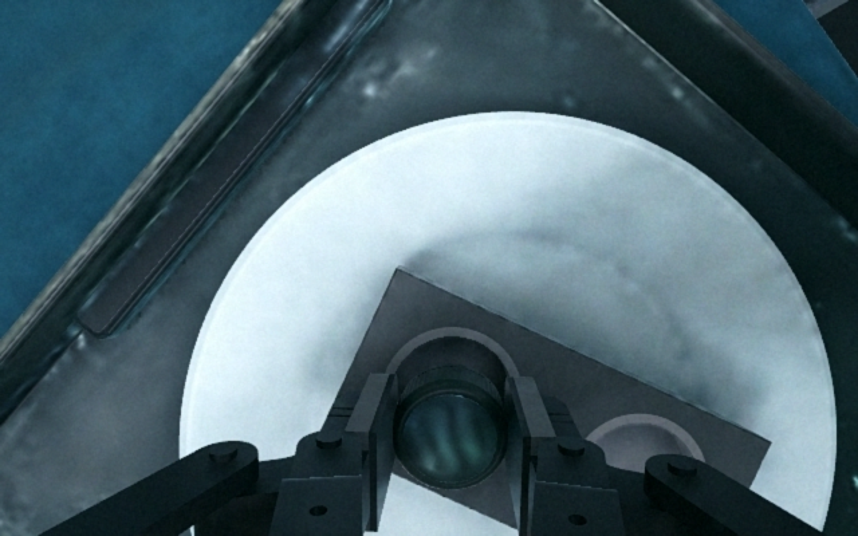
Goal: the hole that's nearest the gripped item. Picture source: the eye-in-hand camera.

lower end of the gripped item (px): (450, 412)
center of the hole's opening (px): (451, 398)
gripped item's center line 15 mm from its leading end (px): (449, 438)
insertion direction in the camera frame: [-0.02, -0.03, 1.00]
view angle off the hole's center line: 14.3°
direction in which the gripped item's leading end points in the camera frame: [0.05, -0.17, 0.98]
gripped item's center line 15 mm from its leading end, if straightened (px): (454, 429)
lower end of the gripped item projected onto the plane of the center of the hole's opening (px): (449, 409)
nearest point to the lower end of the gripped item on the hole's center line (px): (452, 401)
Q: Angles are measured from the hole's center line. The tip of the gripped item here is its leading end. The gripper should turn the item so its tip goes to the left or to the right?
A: So the tip goes to the left.
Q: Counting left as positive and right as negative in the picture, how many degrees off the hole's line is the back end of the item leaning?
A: 4.2°
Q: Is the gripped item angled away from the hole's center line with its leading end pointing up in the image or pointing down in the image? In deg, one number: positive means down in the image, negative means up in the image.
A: -8.5
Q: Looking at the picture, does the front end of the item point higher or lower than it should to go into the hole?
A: higher
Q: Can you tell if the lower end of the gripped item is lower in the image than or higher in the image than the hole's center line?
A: lower
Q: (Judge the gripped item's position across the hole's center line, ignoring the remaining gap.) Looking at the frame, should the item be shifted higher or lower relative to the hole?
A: Higher
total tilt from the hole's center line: 9.5°
